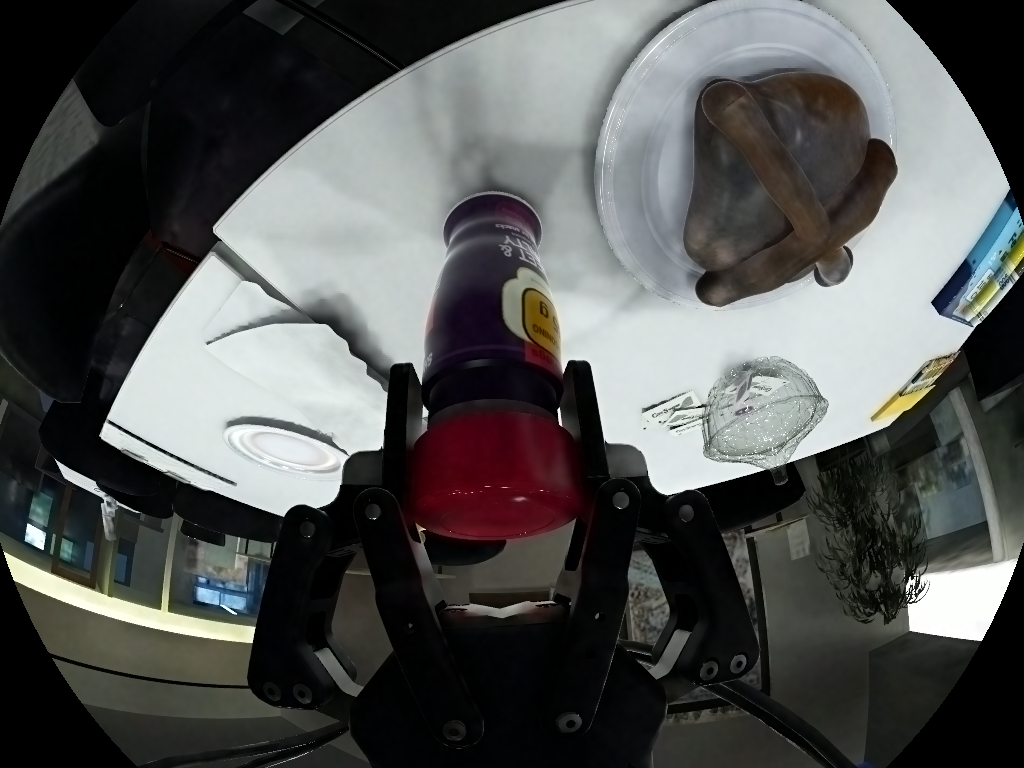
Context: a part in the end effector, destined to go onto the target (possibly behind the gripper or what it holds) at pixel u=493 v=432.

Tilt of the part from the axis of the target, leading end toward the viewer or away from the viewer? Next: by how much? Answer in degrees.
6.1° away

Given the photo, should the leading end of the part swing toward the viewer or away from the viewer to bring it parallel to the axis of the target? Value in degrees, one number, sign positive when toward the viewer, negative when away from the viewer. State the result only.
+6.1

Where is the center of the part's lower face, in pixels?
[494, 456]

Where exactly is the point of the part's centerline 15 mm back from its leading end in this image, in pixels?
[496, 502]

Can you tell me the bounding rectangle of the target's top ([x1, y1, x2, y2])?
[427, 399, 558, 455]

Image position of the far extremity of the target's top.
[493, 456]

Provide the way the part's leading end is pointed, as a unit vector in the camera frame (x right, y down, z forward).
[-0.07, -0.78, 0.62]

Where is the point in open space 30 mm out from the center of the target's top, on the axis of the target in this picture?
[494, 525]

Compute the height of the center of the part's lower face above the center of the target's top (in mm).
8.2

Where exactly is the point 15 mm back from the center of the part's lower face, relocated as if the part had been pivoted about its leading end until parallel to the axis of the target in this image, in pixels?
[495, 503]

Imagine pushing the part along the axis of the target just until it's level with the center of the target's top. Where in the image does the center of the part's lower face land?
[494, 432]
